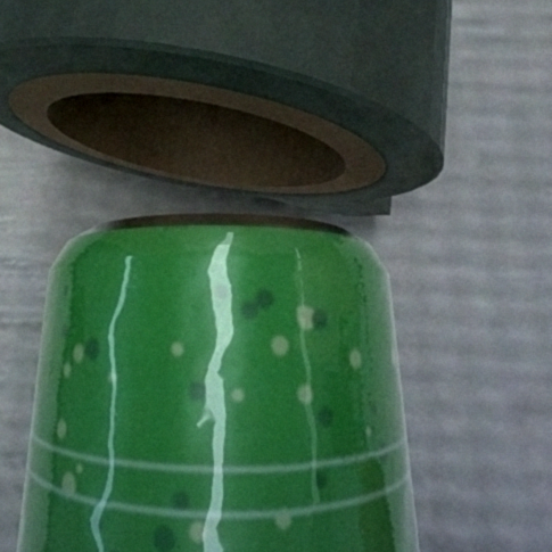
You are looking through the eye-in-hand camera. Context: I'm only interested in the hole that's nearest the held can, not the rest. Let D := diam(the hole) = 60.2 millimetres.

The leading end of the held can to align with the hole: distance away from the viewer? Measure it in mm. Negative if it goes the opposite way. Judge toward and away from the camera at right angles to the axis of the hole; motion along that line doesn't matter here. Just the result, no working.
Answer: 9.5

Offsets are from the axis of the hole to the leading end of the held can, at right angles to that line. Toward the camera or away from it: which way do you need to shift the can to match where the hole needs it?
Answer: Away

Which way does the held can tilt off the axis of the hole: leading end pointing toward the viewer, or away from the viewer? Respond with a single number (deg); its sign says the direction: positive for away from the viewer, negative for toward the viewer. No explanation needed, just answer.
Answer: 4.4

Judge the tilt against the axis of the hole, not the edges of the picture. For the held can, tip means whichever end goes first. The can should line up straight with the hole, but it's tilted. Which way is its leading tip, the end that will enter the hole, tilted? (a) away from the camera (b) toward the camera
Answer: a

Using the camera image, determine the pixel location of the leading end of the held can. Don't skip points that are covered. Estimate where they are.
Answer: [217, 238]

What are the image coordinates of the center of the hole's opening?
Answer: [195, 150]

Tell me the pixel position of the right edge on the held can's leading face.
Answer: [355, 240]

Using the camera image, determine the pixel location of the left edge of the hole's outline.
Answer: [52, 124]

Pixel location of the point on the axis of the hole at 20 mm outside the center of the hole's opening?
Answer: [176, 248]

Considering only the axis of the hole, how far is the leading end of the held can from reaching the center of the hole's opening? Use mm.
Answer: 17.4 mm

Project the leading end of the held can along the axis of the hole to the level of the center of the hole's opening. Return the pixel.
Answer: [233, 145]

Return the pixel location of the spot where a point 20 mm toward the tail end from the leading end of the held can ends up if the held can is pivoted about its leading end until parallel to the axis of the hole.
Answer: [197, 357]

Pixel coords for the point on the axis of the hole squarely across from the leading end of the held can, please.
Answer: [178, 234]
